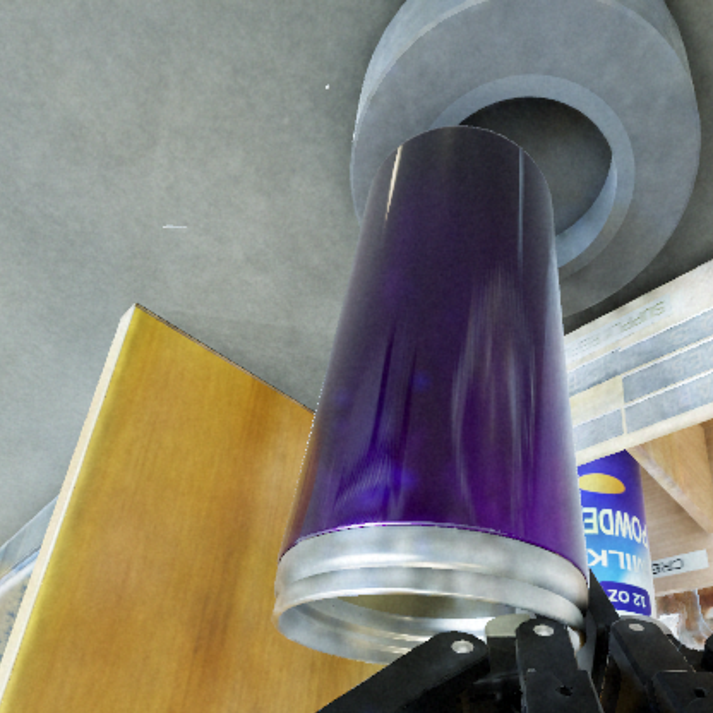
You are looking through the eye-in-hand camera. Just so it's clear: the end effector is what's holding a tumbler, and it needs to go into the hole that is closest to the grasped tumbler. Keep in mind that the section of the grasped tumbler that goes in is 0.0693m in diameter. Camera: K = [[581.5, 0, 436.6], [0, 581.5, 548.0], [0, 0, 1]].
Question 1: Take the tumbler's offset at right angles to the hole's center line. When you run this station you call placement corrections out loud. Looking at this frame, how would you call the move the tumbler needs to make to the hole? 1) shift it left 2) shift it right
2
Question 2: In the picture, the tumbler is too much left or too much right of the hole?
Too much left
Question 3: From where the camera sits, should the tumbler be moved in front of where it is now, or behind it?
behind
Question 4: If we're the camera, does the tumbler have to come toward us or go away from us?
away from us
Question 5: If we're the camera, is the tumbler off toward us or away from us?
toward us
